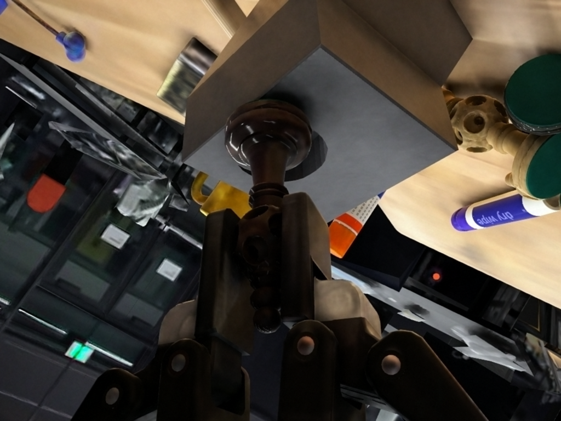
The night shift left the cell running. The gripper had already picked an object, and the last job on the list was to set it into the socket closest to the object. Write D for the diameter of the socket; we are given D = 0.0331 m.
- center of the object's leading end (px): (268, 128)
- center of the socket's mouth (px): (280, 154)
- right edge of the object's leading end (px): (311, 127)
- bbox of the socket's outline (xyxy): [234, 122, 327, 182]
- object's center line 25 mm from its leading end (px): (268, 190)
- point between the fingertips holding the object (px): (268, 216)
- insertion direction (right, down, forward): [-0.03, -0.84, 0.55]
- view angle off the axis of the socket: 51 degrees
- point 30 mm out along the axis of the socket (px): (283, 225)
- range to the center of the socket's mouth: 19.0 cm
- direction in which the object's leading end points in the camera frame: [-0.02, -0.83, 0.55]
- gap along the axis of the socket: 3.0 mm
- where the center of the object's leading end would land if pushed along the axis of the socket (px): (267, 121)
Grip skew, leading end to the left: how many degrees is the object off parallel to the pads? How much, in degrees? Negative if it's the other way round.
2
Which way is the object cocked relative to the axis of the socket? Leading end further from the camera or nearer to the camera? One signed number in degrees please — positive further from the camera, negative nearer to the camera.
1
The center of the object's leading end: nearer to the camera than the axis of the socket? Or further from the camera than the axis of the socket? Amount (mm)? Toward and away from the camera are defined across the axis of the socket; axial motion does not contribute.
17.1 mm nearer
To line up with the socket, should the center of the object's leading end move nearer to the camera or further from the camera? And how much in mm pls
17.1 mm further
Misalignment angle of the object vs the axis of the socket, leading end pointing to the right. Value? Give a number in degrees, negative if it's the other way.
1
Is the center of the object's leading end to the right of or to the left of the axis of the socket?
left
